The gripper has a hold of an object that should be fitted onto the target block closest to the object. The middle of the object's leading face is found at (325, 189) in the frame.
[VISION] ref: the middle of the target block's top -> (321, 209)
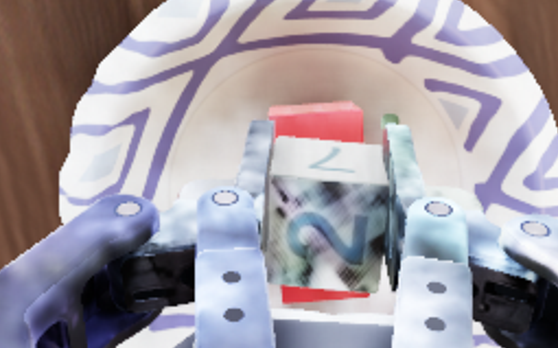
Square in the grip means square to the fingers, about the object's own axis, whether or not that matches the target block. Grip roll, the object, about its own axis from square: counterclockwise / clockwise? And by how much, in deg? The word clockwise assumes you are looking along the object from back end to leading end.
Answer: 3° clockwise
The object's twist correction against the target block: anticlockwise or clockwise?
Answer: The twist correction is anticlockwise.
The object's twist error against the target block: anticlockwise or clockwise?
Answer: The twist error is clockwise.
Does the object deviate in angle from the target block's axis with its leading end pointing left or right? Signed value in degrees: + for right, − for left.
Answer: 4
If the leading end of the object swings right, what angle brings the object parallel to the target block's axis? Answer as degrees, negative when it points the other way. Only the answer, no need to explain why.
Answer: -4
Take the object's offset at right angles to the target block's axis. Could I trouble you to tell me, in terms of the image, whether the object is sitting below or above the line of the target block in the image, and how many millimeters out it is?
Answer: Above, 8.7 mm
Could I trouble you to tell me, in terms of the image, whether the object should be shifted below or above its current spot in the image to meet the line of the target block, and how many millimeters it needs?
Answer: Below, 8.7 mm
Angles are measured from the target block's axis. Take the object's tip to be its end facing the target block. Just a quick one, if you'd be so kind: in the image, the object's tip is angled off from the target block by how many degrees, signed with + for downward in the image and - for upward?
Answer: -11°
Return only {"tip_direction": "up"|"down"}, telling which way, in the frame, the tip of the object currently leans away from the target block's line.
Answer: {"tip_direction": "up"}
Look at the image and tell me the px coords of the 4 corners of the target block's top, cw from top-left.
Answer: (267, 115), (363, 108), (371, 298), (281, 305)
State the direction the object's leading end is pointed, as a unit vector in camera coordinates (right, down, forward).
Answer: [0.03, -0.39, 0.92]
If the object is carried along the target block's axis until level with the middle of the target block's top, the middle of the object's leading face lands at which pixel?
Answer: (322, 181)
